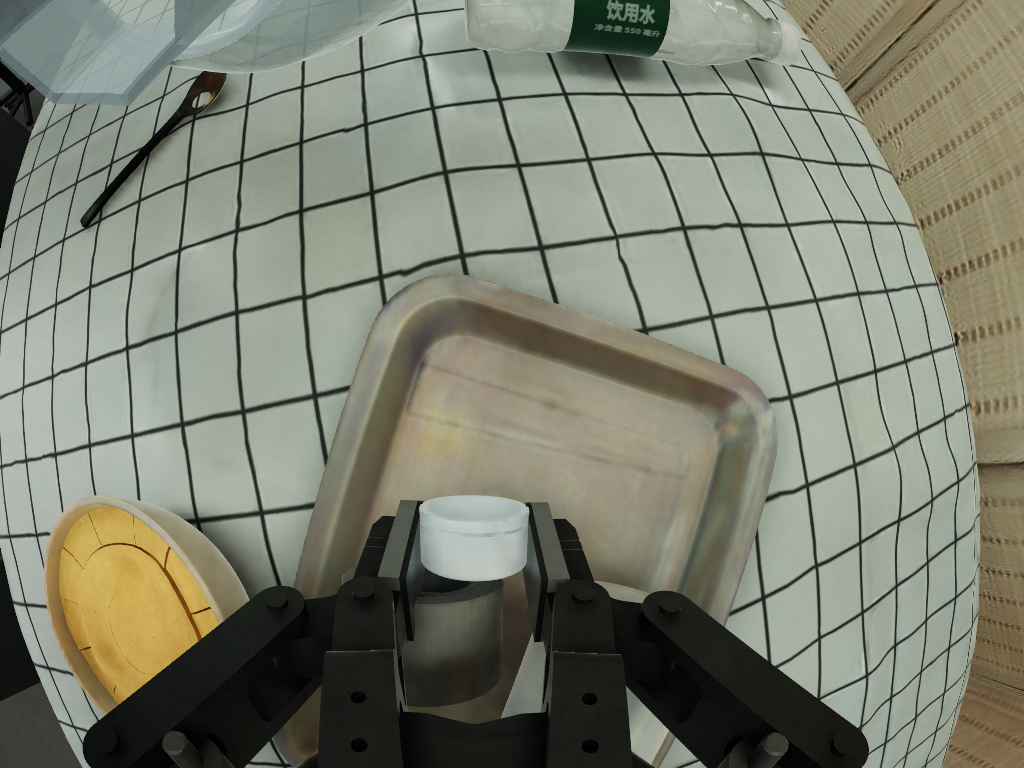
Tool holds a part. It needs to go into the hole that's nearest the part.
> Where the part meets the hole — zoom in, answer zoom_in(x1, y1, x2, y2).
zoom_in(330, 398, 700, 768)
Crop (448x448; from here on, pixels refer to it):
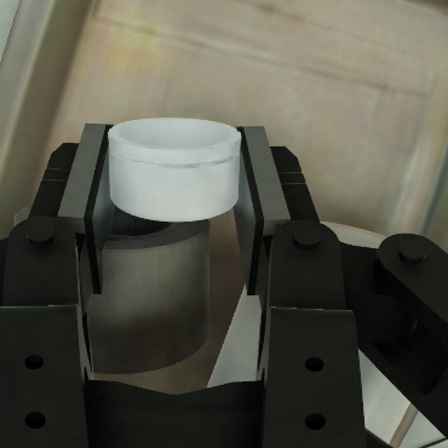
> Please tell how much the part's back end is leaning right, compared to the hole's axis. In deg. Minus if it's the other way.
0
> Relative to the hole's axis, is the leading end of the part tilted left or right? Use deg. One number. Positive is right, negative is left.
0
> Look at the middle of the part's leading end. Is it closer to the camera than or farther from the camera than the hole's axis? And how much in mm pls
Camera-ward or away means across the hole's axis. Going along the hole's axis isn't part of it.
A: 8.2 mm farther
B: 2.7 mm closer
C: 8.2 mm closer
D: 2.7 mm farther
C
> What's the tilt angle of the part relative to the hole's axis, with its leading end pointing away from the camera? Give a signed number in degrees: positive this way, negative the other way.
6
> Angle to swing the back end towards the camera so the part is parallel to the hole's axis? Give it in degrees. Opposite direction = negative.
-6
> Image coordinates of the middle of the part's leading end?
(174, 198)
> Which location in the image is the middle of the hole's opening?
(112, 217)
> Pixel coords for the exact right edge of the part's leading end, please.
(237, 197)
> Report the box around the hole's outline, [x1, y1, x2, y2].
[49, 201, 174, 237]
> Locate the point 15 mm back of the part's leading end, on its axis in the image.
(174, 138)
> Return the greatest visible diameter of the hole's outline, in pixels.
125 px
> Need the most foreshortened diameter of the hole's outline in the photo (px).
35 px
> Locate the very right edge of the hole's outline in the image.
(174, 218)
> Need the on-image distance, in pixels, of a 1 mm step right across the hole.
4.0
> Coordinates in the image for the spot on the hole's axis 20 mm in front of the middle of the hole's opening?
(111, 140)
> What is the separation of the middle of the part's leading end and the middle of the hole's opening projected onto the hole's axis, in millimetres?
7.4 mm
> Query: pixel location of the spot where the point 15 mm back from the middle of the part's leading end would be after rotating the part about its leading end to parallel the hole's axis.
(174, 137)
